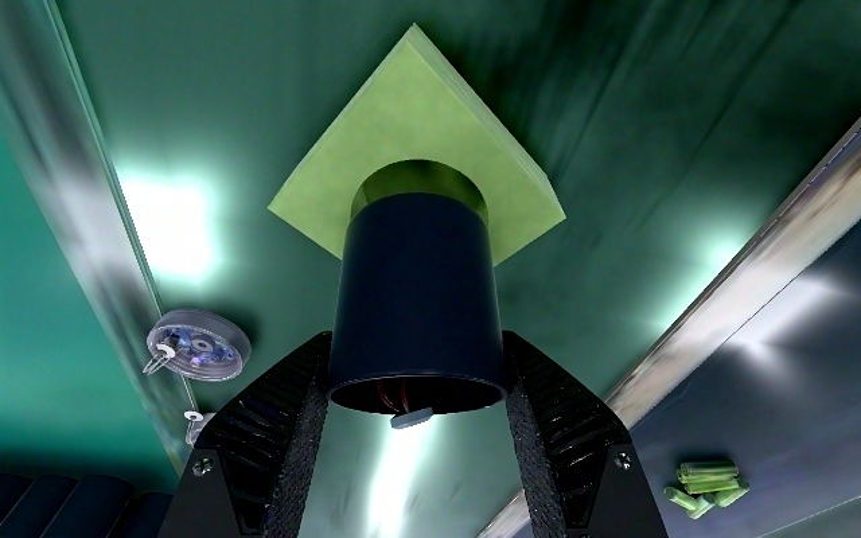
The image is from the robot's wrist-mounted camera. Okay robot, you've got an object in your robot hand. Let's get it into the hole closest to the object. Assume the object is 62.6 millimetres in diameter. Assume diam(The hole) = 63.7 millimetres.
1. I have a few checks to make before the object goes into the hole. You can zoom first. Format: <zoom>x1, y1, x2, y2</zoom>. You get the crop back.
<zoom>220, 140, 600, 520</zoom>
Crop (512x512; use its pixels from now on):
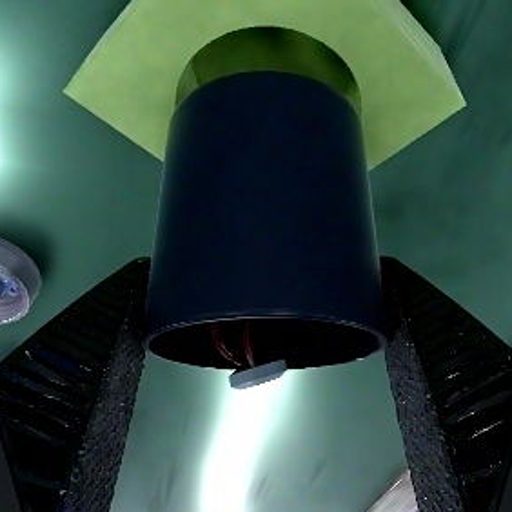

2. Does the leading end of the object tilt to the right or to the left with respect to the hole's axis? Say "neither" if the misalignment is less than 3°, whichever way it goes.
Left

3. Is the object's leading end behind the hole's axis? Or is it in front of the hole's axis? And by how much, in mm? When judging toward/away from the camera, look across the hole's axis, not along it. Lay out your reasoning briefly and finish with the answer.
Leading end at (266, 133), hole at (268, 114)
Gap along the axis ≈ 10.2 mm
Pushed straight in, it lands at (267, 116)
Its miss has a component of 1.6 px away from the viewer
Scale that way ≈ 2.44 px/mm
Offset = 1.6 / 2.44 = 0.7 mm
=> Behind, 0.7 mm

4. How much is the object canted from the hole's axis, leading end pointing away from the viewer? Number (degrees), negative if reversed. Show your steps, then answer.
If it were straight, the object would be seen about 35° from end-on
It's seen about 54° from end-on
Its rear end leans 54 - 35 = 19° away from the viewer, so its leading end points toward the viewer
=> -19
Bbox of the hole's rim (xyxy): [175, 26, 362, 184]
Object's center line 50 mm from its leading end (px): (265, 279)
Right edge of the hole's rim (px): (360, 124)
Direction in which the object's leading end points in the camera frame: [-0.02, -0.86, 0.52]
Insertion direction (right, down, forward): [0.03, -0.64, 0.77]
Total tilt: 20°
